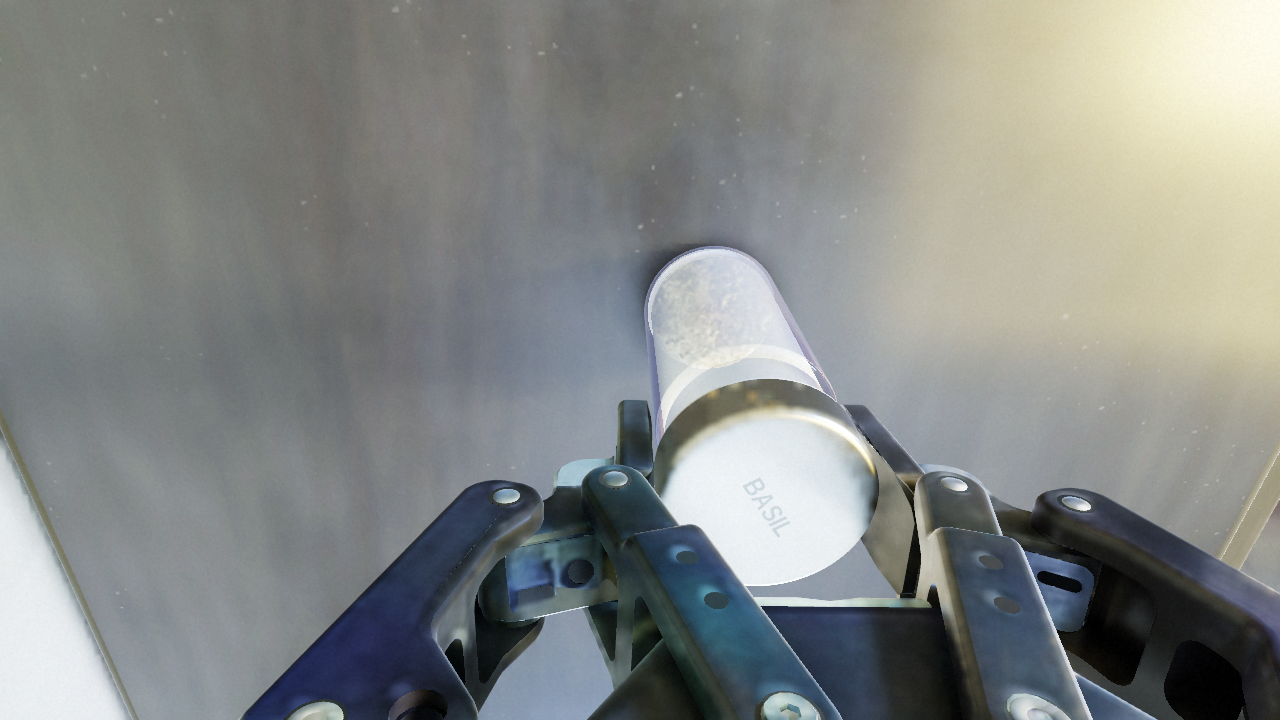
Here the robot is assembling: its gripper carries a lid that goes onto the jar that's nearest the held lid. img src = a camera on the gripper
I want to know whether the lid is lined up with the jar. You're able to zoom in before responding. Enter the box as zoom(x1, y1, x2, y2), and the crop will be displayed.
zoom(600, 240, 960, 600)
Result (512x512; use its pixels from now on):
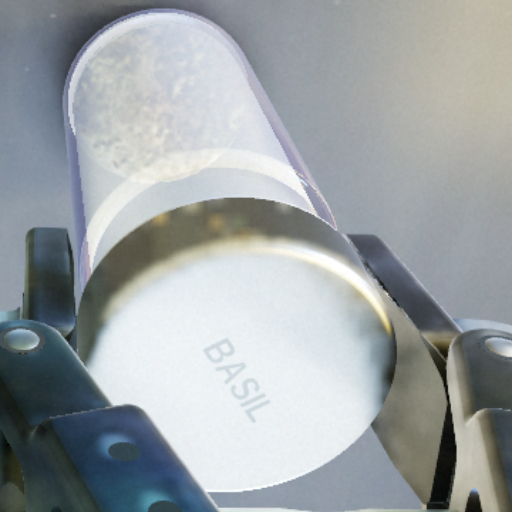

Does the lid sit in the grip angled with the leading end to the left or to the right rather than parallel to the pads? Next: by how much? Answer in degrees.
0°

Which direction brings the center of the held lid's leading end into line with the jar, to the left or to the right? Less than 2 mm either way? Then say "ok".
ok

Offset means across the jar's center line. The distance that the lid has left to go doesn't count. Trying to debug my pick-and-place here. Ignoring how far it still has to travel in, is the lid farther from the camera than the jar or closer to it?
Closer

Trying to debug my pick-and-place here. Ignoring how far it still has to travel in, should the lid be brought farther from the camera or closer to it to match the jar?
Farther
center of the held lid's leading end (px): [222, 321]
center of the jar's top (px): [210, 273]
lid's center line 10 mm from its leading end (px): [234, 363]
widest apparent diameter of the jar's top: 257 px
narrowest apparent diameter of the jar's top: 211 px
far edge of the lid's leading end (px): [254, 425]
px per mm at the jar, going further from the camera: 5.0
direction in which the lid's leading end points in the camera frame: [-0.04, -0.47, 0.88]
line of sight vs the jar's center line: 35°
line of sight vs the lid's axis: 38°

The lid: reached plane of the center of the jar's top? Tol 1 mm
no
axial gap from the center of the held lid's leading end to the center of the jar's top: 14.7 mm
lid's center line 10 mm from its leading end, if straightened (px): [234, 362]
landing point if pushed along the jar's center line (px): [206, 268]
